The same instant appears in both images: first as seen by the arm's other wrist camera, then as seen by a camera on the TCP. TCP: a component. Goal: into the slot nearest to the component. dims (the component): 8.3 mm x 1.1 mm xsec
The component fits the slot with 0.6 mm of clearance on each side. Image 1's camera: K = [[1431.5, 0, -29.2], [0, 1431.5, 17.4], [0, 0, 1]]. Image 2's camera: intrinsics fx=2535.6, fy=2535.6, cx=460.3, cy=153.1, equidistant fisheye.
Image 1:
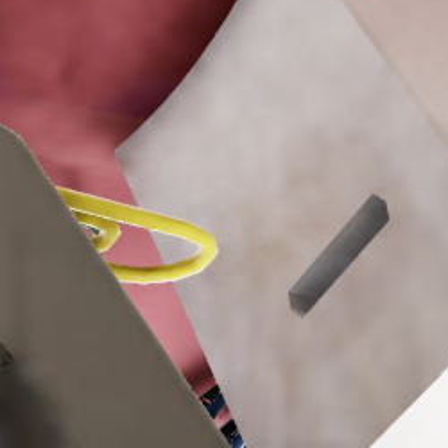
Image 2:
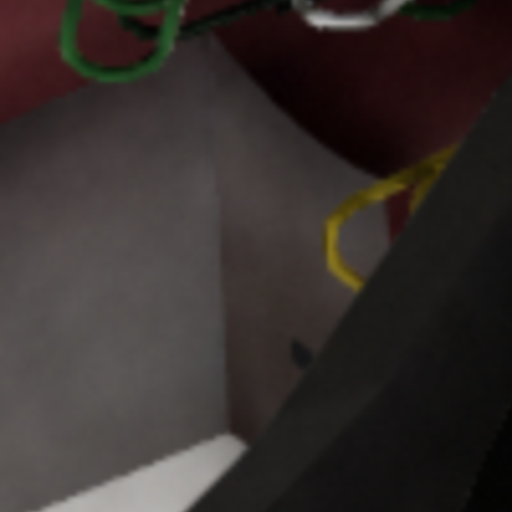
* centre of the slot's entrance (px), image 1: [337, 256]
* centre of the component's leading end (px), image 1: [204, 265]
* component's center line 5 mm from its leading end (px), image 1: [137, 248]
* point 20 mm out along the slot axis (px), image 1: [56, 187]
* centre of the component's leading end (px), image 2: [330, 270]
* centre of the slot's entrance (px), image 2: [330, 379]
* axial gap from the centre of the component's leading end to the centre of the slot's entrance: 4.2 mm
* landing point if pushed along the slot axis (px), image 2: [277, 293]
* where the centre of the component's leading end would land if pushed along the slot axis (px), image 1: [256, 277]
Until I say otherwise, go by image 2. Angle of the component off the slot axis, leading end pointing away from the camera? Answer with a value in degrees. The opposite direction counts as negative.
-1
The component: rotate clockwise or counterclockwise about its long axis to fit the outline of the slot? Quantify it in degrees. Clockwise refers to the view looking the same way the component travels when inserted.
counterclockwise, 23°
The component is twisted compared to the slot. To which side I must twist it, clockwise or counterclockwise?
Counterclockwise
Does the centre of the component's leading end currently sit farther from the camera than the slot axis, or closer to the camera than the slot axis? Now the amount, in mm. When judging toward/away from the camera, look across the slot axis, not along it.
closer, 2.3 mm
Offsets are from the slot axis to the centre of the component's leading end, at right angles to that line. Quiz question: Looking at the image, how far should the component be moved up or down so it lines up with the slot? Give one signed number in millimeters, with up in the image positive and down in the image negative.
-6.6 mm
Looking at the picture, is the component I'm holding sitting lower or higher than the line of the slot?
higher
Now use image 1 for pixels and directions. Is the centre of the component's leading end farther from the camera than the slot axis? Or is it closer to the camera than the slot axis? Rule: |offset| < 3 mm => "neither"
farther
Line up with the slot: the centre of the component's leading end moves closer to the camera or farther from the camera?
closer
